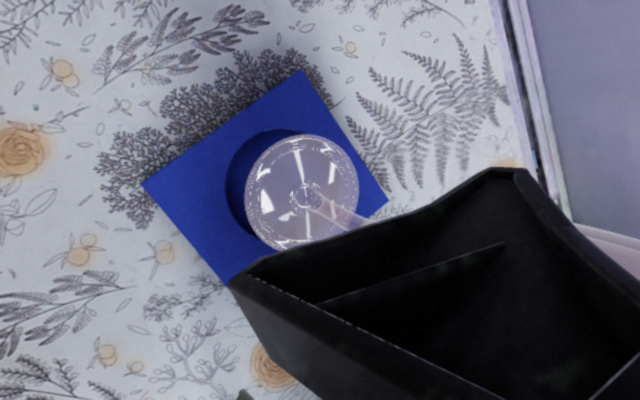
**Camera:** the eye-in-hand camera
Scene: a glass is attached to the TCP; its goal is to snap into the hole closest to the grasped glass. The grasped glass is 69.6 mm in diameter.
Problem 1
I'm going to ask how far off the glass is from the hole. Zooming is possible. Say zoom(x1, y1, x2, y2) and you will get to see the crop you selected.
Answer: zoom(150, 30, 430, 310)
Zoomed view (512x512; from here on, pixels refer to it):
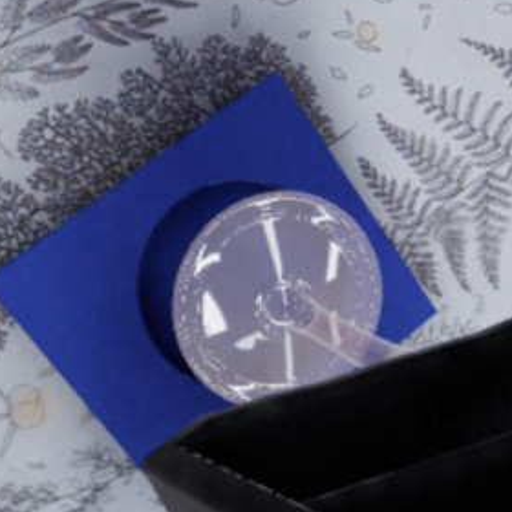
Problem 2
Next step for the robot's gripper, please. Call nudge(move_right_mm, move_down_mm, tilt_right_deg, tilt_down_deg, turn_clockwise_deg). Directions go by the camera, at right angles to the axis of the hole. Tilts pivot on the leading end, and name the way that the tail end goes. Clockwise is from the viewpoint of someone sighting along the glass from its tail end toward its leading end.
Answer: nudge(-7.6, -4.3, -5, -8, 0)
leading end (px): (280, 301)
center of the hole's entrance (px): (246, 286)
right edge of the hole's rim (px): (347, 285)
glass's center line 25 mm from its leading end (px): (311, 319)
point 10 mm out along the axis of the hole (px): (253, 288)
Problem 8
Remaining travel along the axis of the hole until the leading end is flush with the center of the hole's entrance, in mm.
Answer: Hard to tell when looking along the axis: probably 1 to 28 mm. A side view would help.
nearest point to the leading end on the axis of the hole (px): (257, 288)
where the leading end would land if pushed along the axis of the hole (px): (269, 299)
